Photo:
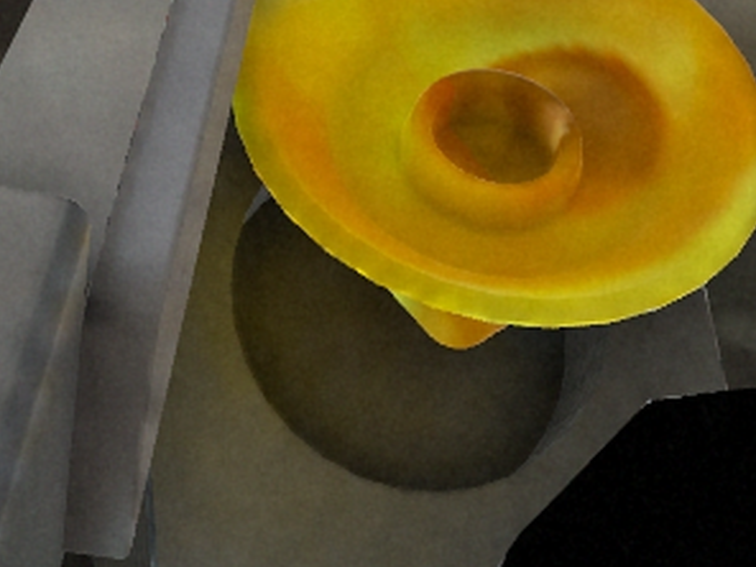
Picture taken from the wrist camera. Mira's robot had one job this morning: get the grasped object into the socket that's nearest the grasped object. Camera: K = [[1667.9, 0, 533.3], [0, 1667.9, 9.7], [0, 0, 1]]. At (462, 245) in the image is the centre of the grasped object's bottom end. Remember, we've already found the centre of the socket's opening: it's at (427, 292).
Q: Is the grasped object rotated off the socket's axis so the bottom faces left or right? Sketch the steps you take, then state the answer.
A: Bottom at (462, 245)
10 mm back along its center line: (489, 157)
If it were straight, that would be at (504, 197)
The difference has a component of 12.7 px left
At about 13.84 px/mm, that's 12.7 / 13.84 = 0.9 mm
Its back end leans asin(0.9 / 10) = 5° that way, so its bottom points right
Answer: Right
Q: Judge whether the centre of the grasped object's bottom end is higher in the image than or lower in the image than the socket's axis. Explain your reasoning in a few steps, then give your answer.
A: Bottom at (462, 245), socket at (427, 292)
Gap along the axis ≈ 4.7 mm
Pushed straight in, it lands at (444, 266)
Its miss has a component of 27.9 px up in the image
Scale that way ≈ 12.63 px/mm
Offset = 27.9 / 12.63 = 2.2 mm
Answer: Higher
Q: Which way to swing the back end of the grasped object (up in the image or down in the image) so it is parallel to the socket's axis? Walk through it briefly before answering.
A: Bottom at (462, 245)
10 mm back along its center line: (489, 157)
If it were straight, that would be at (504, 197)
The difference has a component of 41.6 px up in the image
At about 13.38 px/mm, that's 41.6 / 13.38 = 3.1 mm
Its back end leans asin(3.1 / 10) = 18° that way, so its bottom points down in the image
Answer: Down
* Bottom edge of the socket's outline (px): (421, 491)
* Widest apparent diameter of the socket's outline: 394 px
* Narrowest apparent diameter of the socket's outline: 363 px
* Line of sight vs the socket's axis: 24 degrees
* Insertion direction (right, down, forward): [-0.32, 0.45, 0.83]
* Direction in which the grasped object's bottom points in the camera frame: [-0.22, 0.71, 0.67]
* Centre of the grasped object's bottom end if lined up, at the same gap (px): (444, 272)
